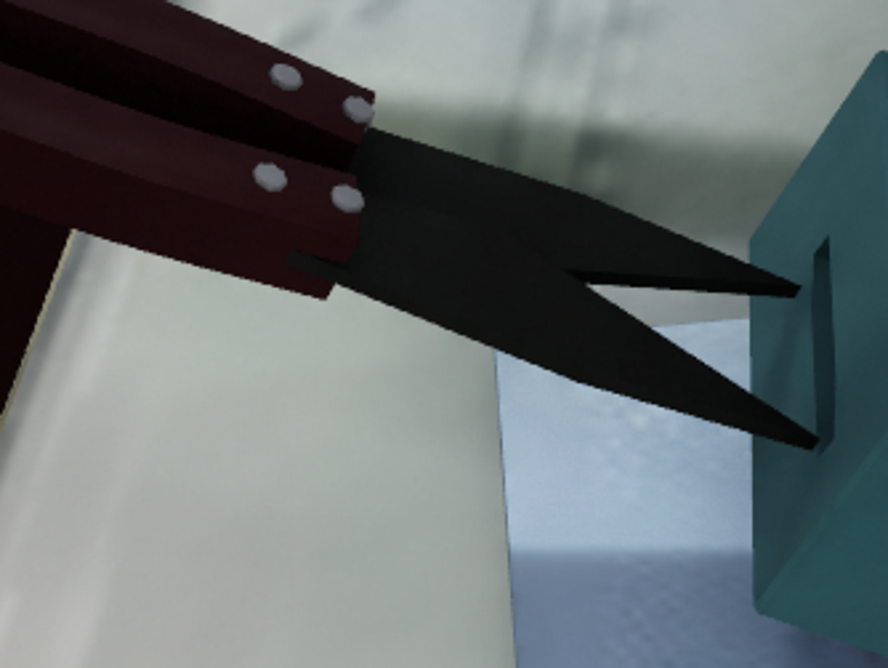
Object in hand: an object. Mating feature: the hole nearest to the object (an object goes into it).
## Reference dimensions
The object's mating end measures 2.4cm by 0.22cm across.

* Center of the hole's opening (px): (823,343)
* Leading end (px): (807,366)
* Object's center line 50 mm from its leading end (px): (277,175)
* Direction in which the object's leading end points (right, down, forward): [0.89, 0.34, 0.31]
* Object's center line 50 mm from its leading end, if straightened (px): (279,174)
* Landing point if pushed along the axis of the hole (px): (809,366)
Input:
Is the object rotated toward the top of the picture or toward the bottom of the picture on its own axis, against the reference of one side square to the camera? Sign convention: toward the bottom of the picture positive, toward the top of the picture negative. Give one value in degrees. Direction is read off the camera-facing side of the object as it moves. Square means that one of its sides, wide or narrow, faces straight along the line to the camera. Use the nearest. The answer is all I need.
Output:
33
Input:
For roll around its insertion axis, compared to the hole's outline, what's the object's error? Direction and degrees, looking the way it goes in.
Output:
Counterclockwise 7°
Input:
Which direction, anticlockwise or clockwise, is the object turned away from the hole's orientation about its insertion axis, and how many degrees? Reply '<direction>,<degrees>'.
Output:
anticlockwise,7
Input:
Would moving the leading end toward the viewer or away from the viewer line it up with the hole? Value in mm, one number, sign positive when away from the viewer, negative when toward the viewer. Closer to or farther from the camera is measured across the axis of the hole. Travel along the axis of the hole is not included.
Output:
-1.4
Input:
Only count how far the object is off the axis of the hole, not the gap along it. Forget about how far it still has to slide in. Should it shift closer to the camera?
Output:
Yes
